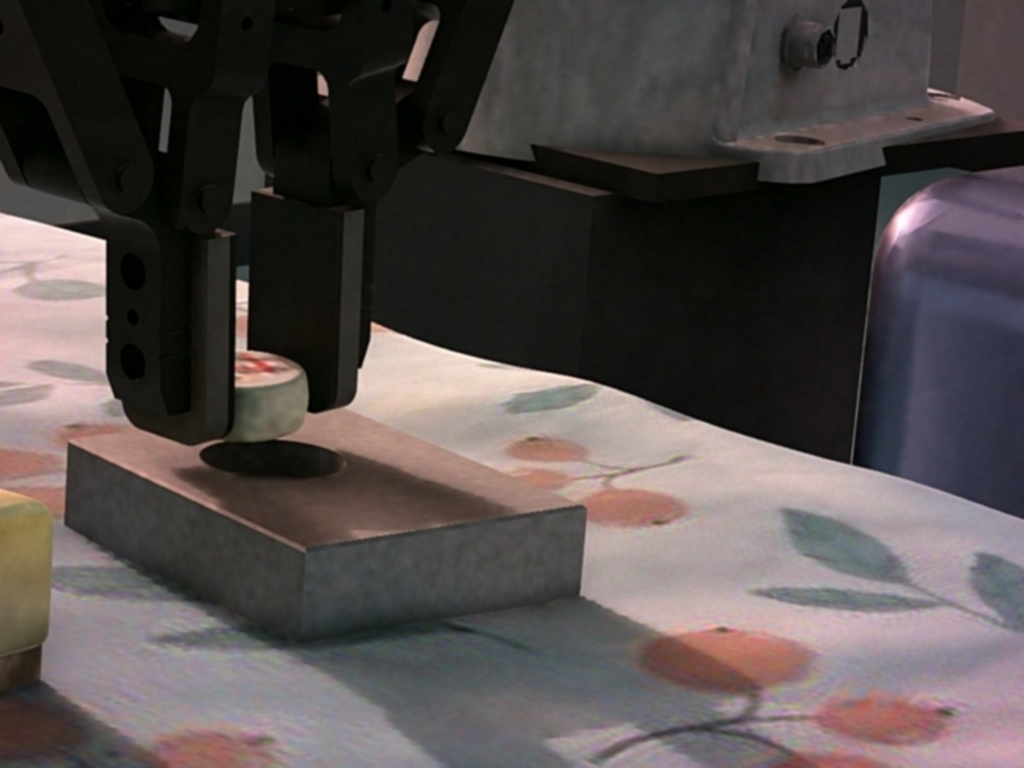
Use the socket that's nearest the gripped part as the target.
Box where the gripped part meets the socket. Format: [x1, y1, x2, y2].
[60, 220, 420, 580]
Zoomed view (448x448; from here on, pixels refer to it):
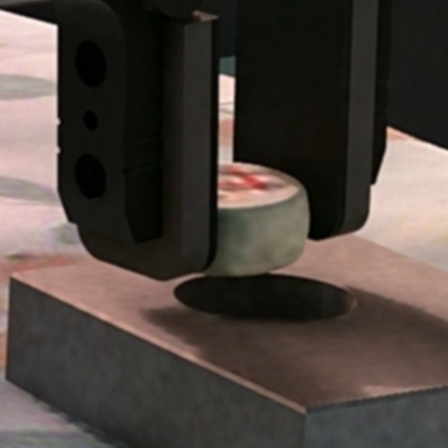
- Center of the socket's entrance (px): x=265, y=296
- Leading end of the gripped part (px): x=220, y=252
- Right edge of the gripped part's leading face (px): x=304, y=255
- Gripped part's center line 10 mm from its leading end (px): x=222, y=185
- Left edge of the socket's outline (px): x=173, y=291
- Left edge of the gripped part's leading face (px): x=135, y=248
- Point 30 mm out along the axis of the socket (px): x=278, y=89
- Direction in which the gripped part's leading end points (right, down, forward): [-0.06, 0.95, 0.30]

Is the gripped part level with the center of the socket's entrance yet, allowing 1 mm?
No
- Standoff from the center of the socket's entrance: 3.9 mm
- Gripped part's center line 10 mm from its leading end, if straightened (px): x=224, y=184
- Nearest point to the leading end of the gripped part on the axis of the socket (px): x=266, y=270
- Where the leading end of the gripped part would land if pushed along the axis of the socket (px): x=218, y=278

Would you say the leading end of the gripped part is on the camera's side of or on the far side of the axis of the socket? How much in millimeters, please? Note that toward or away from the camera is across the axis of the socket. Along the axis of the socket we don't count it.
8.3 mm to the far side

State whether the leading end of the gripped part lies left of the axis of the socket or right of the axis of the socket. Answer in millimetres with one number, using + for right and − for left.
-6.7

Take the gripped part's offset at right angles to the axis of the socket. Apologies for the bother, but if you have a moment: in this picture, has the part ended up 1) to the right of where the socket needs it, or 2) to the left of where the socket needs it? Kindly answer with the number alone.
2

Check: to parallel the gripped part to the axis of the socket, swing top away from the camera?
Yes
